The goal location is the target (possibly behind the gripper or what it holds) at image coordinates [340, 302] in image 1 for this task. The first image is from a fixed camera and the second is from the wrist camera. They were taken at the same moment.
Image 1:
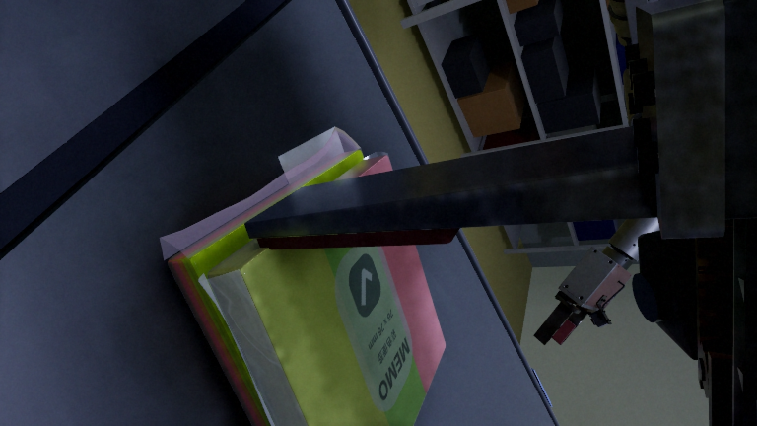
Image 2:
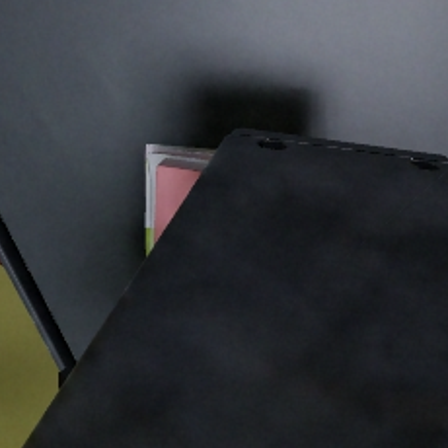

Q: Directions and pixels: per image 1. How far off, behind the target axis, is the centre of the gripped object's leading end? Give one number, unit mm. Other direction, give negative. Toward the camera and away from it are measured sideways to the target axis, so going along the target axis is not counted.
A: -3.7

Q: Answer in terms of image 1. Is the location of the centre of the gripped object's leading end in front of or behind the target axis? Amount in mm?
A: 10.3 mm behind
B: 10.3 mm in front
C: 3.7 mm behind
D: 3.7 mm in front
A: D

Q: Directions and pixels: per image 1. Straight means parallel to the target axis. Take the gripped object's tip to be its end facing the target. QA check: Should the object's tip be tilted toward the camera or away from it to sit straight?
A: The tip should be tilted 5° away from the camera.

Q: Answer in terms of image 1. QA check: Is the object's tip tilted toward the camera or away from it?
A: The tip is tilted 5° toward the camera.

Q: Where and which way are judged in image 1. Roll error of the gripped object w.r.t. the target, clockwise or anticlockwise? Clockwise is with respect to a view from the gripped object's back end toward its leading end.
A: clockwise

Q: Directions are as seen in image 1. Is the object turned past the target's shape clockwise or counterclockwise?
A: clockwise

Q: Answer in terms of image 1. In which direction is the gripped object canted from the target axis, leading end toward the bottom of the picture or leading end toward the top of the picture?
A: down

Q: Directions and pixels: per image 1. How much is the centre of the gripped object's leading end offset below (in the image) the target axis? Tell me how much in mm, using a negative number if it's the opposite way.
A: +6.1
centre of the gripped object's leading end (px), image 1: (348, 323)
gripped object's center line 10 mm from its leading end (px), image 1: (378, 322)
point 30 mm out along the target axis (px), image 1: (425, 303)
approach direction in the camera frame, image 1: [-0.83, 0.10, 0.55]
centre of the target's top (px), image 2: (237, 251)
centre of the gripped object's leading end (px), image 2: (253, 254)
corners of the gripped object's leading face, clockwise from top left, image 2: (148, 149), (377, 182), (344, 346), (144, 318)
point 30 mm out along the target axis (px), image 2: (232, 292)
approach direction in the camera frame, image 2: [-0.05, -0.37, 0.93]
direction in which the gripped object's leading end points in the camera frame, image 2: [0.05, -0.35, 0.94]
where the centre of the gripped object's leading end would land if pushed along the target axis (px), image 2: (253, 246)
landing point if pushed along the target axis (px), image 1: (331, 322)
